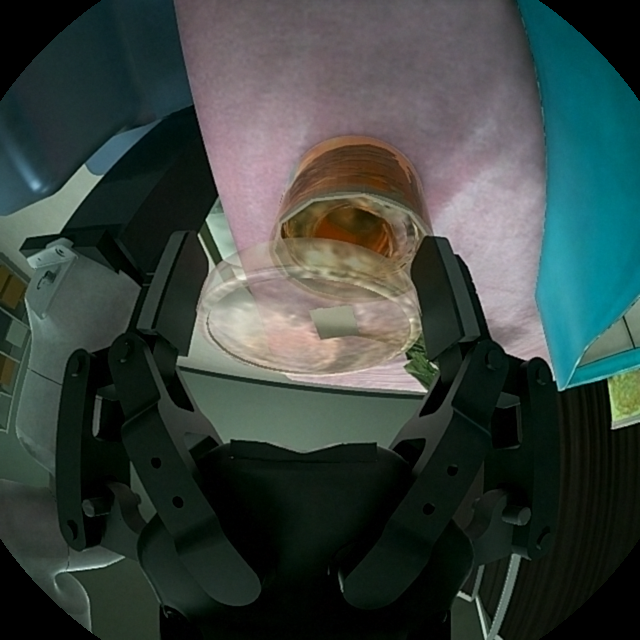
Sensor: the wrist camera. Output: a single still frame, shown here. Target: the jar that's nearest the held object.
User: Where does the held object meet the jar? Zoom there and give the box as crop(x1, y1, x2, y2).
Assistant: crop(80, 90, 450, 460)
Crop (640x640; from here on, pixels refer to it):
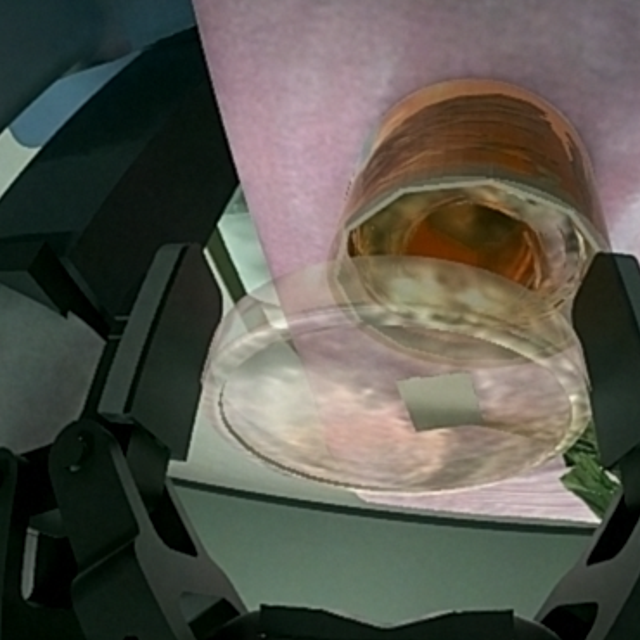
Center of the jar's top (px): (470, 291)
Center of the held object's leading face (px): (396, 394)
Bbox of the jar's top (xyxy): [335, 180, 608, 362]
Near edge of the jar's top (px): (490, 181)
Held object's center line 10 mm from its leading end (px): (394, 432)
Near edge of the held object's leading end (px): (391, 254)
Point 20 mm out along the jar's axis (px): (467, 349)
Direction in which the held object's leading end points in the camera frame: [0.01, -0.87, 0.50]
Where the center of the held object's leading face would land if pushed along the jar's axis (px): (414, 273)
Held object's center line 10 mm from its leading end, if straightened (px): (390, 433)
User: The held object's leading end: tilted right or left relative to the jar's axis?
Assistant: Left
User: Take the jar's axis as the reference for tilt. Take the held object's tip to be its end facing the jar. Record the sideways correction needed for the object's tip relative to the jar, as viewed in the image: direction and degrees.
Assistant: Right, 6°
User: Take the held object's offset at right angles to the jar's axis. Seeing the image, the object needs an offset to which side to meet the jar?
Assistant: The right
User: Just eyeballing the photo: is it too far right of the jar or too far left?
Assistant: It's too far left.
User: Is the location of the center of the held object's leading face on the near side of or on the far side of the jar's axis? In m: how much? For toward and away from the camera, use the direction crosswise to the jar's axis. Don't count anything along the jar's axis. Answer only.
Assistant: 0.0053 m to the near side
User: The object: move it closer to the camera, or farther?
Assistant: Farther
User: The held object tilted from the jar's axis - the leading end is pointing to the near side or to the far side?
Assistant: Far side
